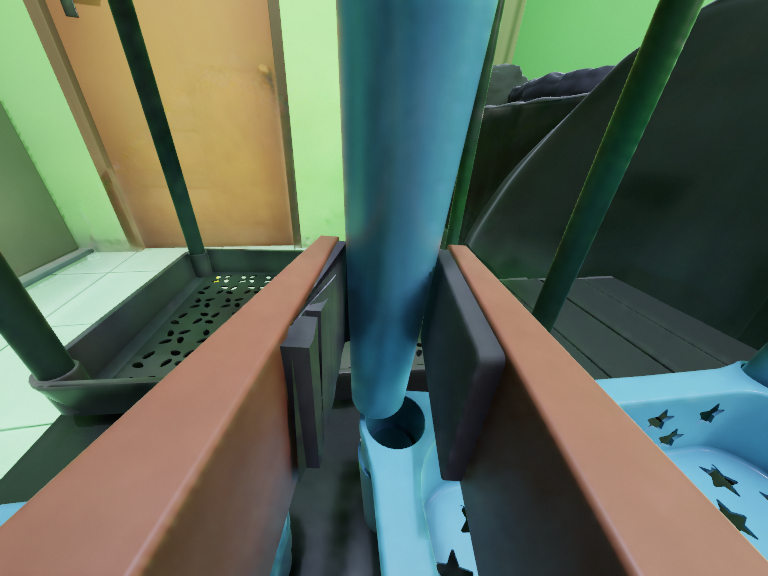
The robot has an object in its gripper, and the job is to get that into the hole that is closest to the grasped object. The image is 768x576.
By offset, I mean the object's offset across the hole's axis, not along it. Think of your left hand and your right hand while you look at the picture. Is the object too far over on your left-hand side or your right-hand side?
It's too far over on the left-hand side.
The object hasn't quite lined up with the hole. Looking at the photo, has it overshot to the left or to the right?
It has overshot to the left.
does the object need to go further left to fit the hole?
no
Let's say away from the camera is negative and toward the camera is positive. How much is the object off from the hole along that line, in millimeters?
-5.4 mm
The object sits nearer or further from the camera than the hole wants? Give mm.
Further, 5.4 mm.
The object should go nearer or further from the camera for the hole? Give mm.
Nearer, 5.4 mm.
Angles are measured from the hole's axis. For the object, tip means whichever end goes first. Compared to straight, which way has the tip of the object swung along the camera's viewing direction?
Away from the camera
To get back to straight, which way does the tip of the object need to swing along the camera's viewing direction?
Toward the camera
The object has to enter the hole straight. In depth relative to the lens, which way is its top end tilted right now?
Toward the lens
